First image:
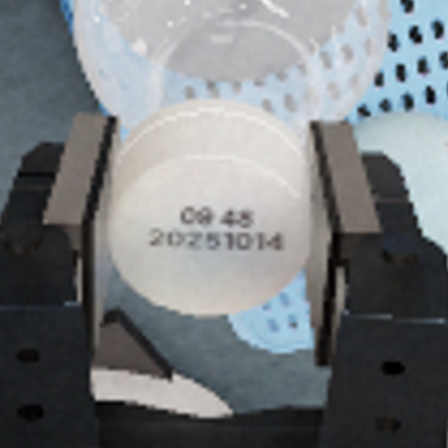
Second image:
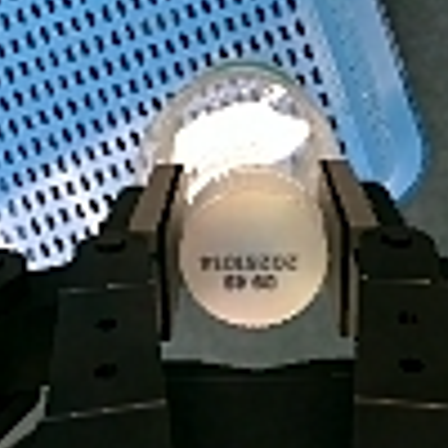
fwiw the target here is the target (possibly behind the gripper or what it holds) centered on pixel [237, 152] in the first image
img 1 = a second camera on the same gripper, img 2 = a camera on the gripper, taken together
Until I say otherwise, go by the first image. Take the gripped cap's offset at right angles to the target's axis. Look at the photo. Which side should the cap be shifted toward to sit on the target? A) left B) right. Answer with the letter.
B

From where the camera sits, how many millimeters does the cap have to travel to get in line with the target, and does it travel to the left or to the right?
4.2 mm, to the right
